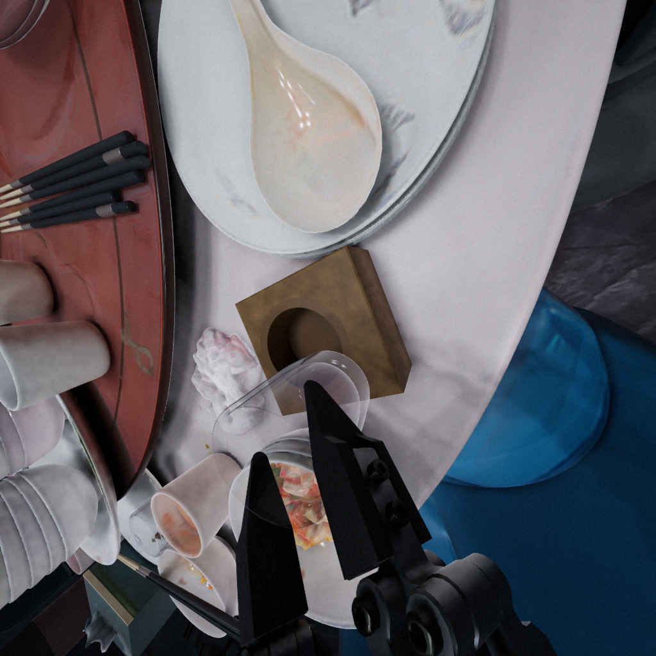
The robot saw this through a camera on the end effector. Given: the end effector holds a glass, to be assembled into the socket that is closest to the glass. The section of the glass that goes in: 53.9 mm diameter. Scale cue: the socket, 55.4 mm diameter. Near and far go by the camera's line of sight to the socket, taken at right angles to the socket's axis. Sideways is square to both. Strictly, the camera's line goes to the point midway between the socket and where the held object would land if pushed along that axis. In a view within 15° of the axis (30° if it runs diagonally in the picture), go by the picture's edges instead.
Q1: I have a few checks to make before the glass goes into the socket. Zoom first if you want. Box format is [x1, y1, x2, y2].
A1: [220, 220, 520, 520]
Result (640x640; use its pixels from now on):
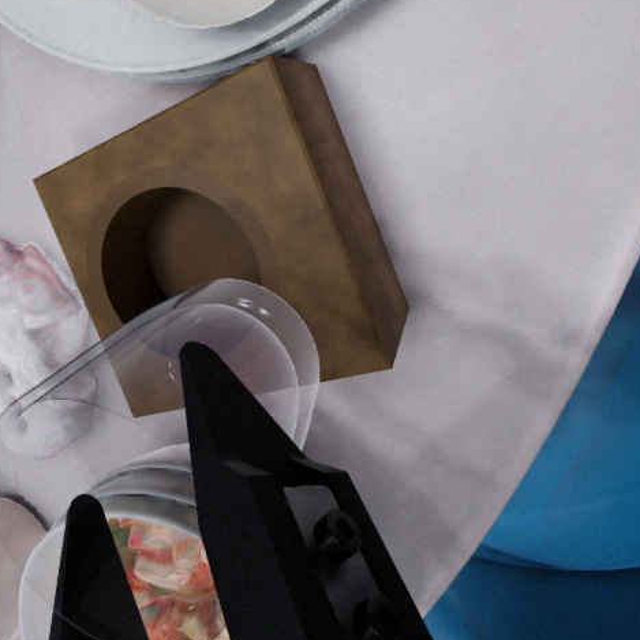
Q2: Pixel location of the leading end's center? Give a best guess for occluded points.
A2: (238, 356)
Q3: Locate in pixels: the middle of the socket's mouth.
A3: (176, 277)
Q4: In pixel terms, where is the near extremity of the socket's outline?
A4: (236, 221)
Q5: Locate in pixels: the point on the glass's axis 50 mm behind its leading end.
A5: (151, 463)
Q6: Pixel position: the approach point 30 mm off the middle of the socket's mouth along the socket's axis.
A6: (117, 313)
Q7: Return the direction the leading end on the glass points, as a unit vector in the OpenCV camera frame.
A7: [0.38, -0.23, 0.89]
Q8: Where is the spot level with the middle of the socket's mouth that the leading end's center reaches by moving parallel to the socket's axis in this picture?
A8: (241, 353)
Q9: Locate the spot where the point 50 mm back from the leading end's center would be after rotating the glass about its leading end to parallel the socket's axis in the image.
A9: (146, 459)
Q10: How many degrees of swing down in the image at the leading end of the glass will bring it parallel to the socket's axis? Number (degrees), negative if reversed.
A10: 1
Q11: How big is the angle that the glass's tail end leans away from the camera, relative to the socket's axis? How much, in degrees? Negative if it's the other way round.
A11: -1
